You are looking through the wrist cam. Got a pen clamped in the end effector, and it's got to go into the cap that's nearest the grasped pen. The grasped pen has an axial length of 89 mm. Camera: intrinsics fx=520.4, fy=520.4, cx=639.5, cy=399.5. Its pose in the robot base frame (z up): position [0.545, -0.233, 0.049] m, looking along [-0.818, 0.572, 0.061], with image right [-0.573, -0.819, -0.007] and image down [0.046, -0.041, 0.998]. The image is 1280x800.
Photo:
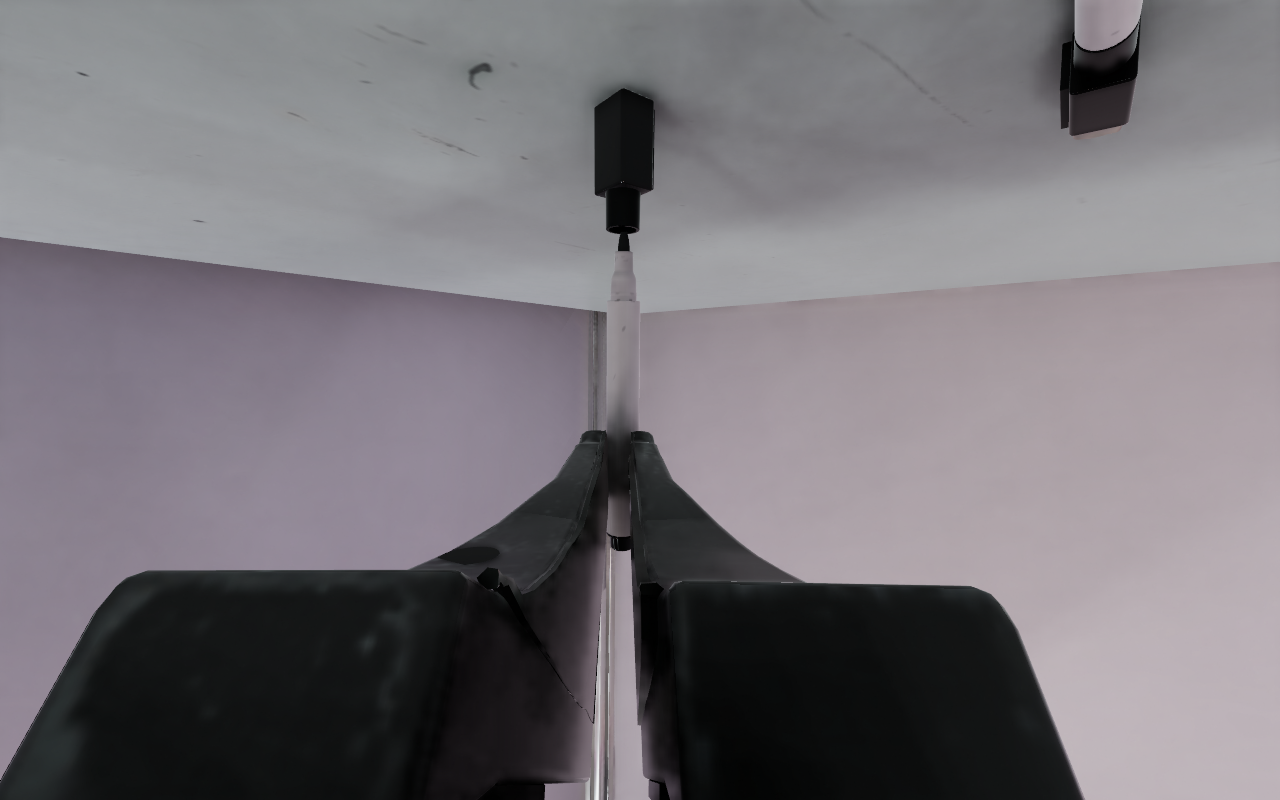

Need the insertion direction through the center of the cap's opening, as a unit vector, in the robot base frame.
[0.00, 0.00, -1.00]

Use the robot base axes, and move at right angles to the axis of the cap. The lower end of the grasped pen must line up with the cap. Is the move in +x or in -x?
-x

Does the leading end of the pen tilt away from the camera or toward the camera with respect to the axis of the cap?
Toward

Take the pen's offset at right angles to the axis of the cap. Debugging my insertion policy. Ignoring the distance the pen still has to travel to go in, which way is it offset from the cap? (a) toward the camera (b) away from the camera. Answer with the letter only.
a

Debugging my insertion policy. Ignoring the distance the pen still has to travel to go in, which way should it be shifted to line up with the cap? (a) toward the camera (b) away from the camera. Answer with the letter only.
b

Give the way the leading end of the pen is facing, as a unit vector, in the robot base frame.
[0.08, -0.06, -0.99]

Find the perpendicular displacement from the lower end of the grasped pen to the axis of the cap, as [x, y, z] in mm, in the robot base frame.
[-2.2, 2.0, 0.0]

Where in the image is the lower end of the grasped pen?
[623, 231]

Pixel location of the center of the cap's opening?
[622, 230]

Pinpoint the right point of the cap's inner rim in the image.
[636, 230]

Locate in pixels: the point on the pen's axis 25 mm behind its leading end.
[623, 326]

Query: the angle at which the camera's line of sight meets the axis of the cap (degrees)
75

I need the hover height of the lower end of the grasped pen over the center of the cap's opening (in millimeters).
1.2

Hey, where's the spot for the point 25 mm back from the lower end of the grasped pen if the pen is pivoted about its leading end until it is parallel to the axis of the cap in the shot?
[623, 326]

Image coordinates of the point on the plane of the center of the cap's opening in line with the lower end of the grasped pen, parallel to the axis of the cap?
[624, 227]

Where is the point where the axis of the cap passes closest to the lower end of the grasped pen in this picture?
[622, 234]

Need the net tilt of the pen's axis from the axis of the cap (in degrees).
6
